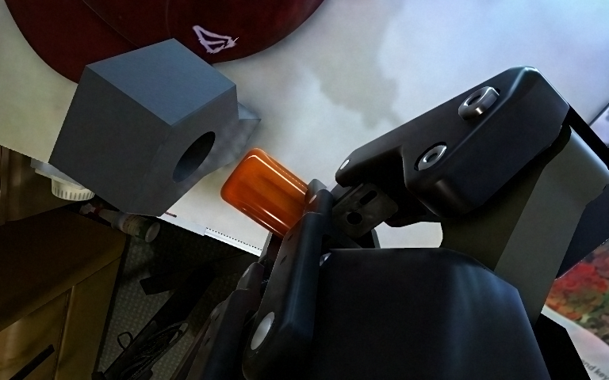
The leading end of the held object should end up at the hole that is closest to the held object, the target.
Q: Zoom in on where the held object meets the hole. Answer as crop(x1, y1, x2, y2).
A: crop(120, 60, 340, 280)
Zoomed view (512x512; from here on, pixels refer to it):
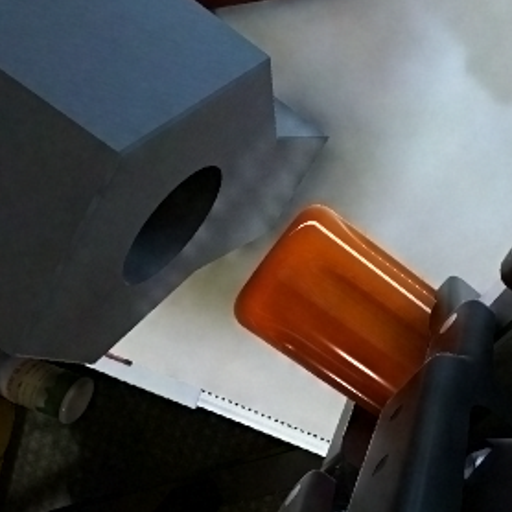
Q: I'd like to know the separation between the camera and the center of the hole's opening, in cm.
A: 14.6 cm
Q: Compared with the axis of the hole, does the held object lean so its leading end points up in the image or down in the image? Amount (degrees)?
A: up, 0.2°
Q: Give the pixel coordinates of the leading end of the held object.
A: (269, 254)
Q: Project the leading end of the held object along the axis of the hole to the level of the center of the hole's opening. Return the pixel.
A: (182, 193)
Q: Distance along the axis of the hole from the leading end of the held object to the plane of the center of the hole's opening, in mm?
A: 21.6 mm
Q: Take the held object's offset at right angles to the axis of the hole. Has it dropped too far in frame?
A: No
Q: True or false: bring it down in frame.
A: True
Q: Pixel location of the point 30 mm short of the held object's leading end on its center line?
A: (382, 336)
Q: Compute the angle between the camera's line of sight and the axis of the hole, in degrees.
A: 73.0°
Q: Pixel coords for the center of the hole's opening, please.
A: (175, 226)
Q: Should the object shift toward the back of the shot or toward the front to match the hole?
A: Toward the back
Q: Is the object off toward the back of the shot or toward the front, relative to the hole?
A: Toward the front
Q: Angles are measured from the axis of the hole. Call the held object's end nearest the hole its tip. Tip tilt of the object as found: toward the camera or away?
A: As found, the tip is tilted 7.1° toward the camera.
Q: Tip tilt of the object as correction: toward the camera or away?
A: As correction, the tip should be tilted 7.1° away from the camera.
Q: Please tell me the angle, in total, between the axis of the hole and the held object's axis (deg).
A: 7.1°
